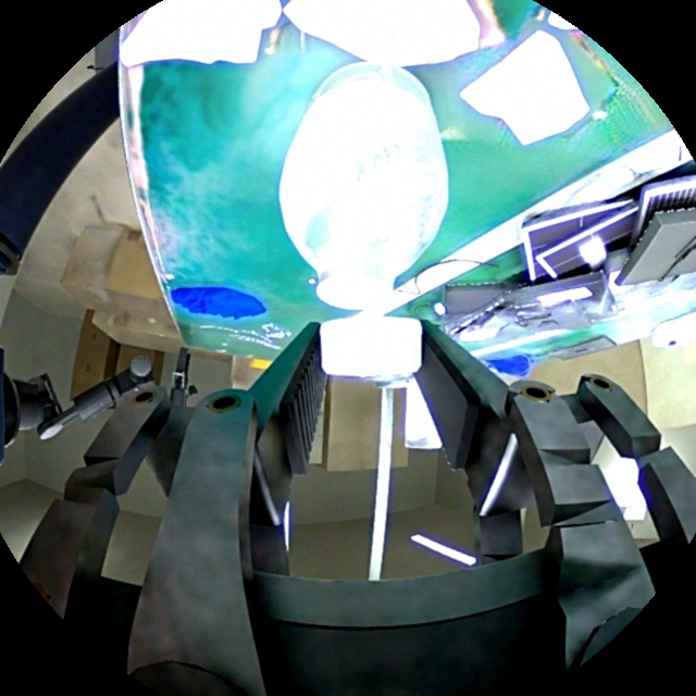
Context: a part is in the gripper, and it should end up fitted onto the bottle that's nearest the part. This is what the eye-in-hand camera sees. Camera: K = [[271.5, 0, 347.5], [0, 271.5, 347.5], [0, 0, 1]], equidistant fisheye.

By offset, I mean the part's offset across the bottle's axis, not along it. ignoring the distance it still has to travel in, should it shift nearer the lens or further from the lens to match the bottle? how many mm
further from the lens, 6.0 mm
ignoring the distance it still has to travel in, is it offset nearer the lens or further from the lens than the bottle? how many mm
nearer the lens, 6.0 mm
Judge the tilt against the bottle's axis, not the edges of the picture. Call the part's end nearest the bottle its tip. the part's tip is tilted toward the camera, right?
yes
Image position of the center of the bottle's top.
(355, 293)
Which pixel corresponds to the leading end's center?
(370, 323)
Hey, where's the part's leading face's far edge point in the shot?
(368, 328)
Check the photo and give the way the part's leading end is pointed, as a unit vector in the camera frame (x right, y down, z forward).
[-0.02, -1.00, 0.03]
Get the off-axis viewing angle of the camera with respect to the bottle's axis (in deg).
63
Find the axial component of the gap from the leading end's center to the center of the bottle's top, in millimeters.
14.7
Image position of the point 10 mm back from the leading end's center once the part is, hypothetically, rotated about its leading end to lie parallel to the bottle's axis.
(369, 350)
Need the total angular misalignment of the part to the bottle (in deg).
14
